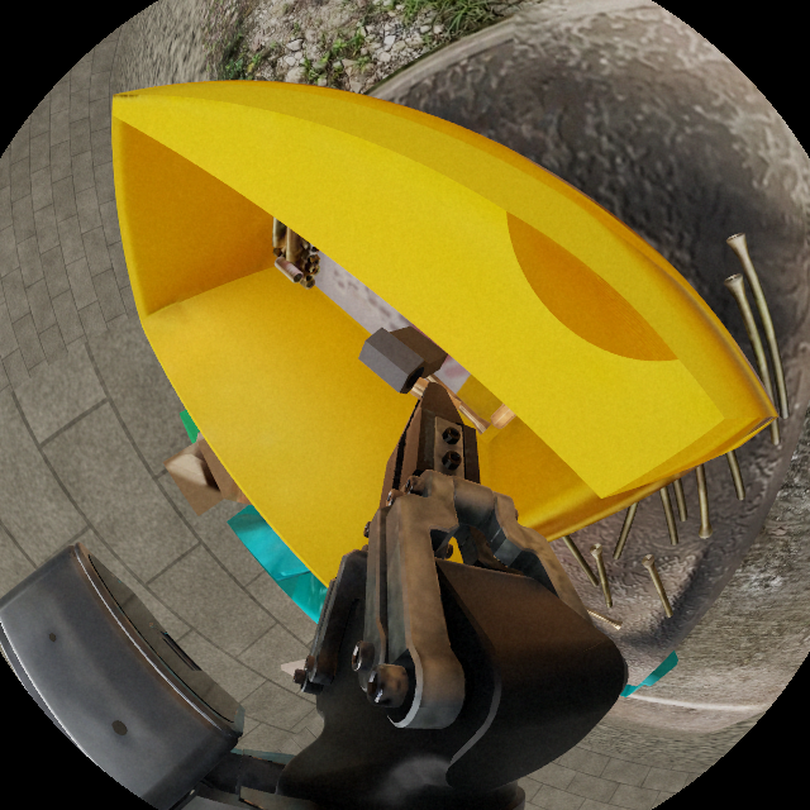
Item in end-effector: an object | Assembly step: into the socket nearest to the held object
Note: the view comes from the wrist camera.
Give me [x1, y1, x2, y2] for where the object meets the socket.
[350, 310, 480, 440]
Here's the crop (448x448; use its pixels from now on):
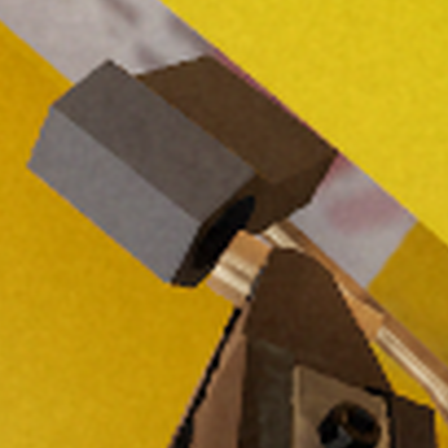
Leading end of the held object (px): [223, 257]
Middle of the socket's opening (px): [223, 233]
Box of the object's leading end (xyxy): [206, 229, 241, 286]
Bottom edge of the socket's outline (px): [192, 271]
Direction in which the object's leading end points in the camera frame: [-0.85, -0.53, 0.05]
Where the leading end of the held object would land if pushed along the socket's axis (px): [205, 243]
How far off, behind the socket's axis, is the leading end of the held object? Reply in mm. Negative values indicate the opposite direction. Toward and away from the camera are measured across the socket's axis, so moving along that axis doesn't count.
-3.3
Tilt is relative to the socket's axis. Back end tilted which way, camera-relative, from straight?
Away from the camera.
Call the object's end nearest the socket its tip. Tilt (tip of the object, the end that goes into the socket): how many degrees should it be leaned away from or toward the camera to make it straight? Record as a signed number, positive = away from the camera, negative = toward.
12°
